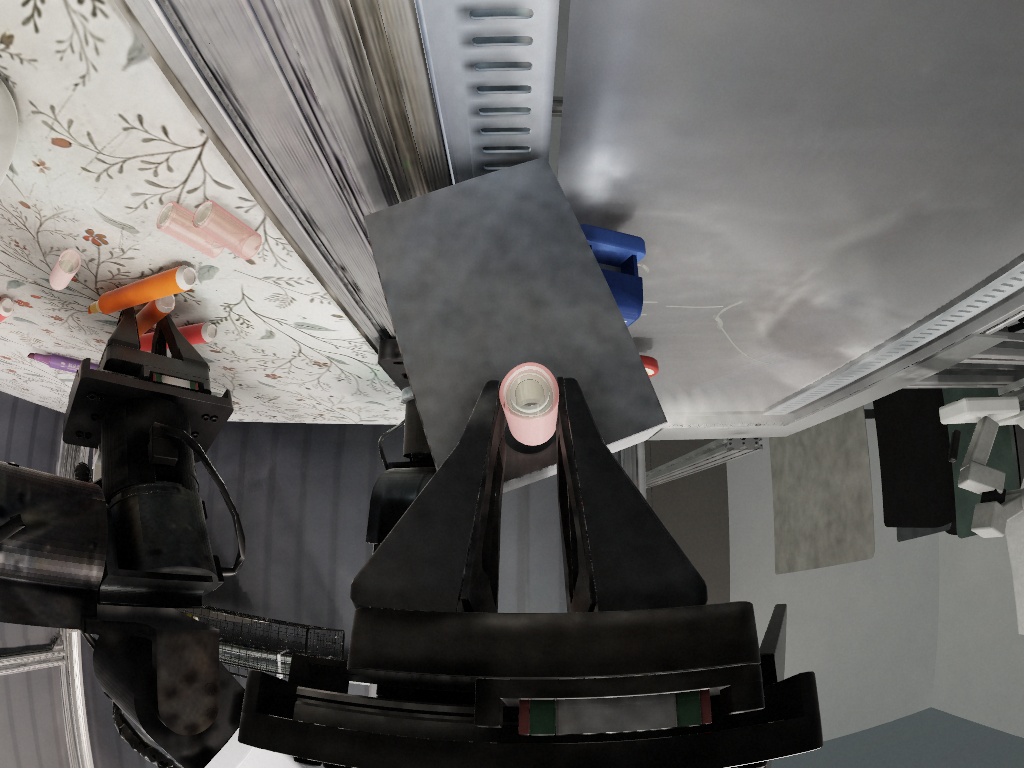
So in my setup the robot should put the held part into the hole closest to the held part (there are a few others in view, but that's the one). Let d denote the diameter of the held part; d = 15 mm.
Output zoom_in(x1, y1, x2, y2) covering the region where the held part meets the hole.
zoom_in(490, 350, 610, 470)
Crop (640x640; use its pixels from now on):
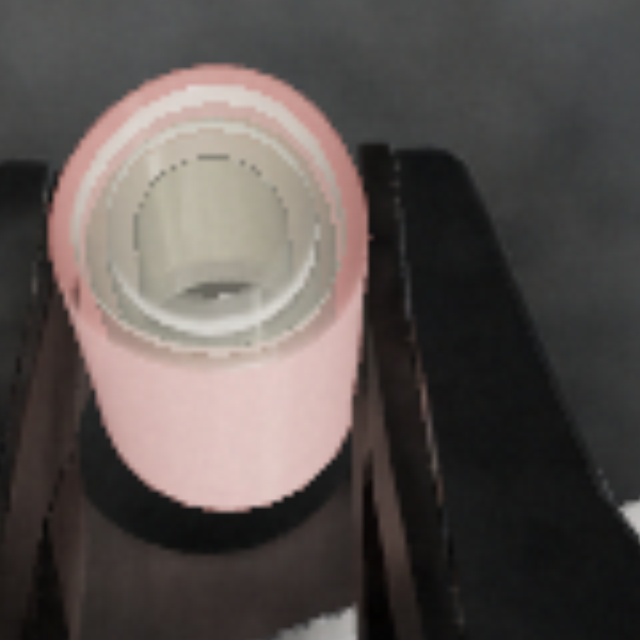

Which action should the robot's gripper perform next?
It's lined up and straight, so guide it straight in.

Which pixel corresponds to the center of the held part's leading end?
(227, 383)

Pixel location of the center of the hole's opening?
(208, 398)

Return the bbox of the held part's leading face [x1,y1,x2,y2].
[98, 257, 357, 510]

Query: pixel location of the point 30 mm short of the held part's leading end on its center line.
(213, 247)

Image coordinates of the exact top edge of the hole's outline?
(207, 244)

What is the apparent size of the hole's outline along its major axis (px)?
315 px

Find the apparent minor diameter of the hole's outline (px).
307 px

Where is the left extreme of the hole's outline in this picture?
(50, 399)

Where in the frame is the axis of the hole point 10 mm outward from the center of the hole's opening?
(205, 364)

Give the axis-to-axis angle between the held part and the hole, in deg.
2°
